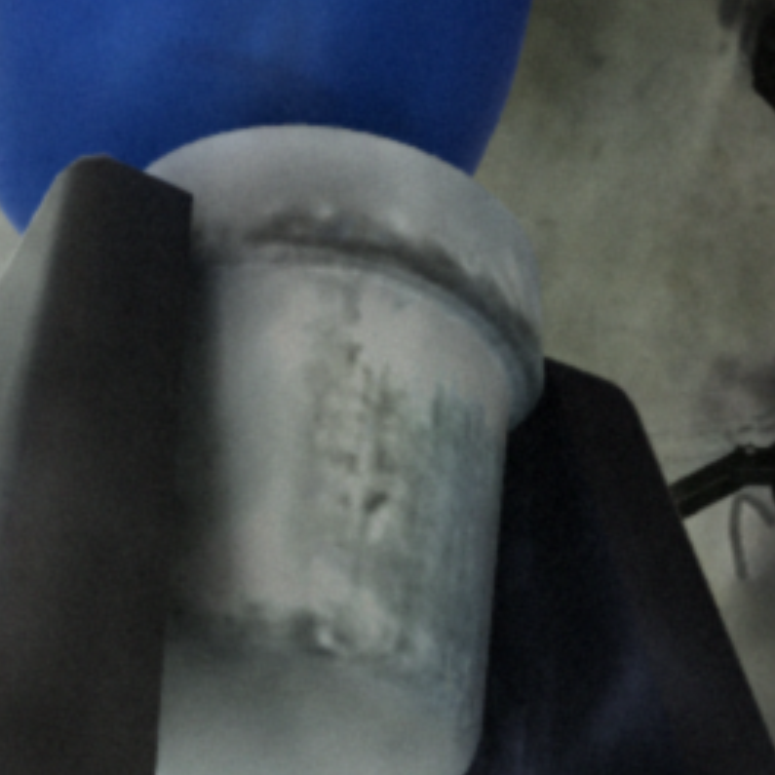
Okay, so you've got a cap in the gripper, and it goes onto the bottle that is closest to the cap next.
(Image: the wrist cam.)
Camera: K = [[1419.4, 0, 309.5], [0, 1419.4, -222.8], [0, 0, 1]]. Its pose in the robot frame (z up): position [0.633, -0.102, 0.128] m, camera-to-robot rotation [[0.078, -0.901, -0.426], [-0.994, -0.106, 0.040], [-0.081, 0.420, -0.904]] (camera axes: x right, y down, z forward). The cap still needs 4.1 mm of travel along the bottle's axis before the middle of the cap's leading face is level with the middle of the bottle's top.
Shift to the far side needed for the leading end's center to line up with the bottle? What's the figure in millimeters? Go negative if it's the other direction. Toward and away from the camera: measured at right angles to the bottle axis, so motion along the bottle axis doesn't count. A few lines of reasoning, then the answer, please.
Leading end at [321, 270], bottle at [213, 173]
Gap along the axis ≈ 4.1 mm
Pushed straight on, it lands at [326, 220]
Its miss has a component of 29.1 px to the far side
Scale that way ≈ 12.77 px/mm
Offset = 29.1 / 12.77 = 2.3 mm
So: -2.3
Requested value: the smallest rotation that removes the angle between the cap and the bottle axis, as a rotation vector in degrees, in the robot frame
[1, 10, 0]
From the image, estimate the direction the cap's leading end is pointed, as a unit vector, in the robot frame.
[0.17, -0.02, -0.99]
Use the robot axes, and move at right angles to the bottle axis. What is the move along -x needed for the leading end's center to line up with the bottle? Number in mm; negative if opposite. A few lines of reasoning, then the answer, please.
Move right ≈ -7.2 mm, along [-0.05, -1.00, 0.00]
Move to the far side ≈ -2.3 mm, along [-1.00, 0.05, 0.00]
x: -7.2 × -0.05 + -2.3 × -1.0 = 2.7 mm
So: -2.7
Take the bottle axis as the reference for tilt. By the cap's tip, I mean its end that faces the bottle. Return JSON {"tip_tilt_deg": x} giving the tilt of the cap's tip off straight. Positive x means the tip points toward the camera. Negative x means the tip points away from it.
{"tip_tilt_deg": 10}
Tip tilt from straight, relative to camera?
10° toward the camera.
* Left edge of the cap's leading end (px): [107, 234]
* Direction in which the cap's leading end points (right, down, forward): [0.11, -0.56, 0.82]
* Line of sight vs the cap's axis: 54 deg
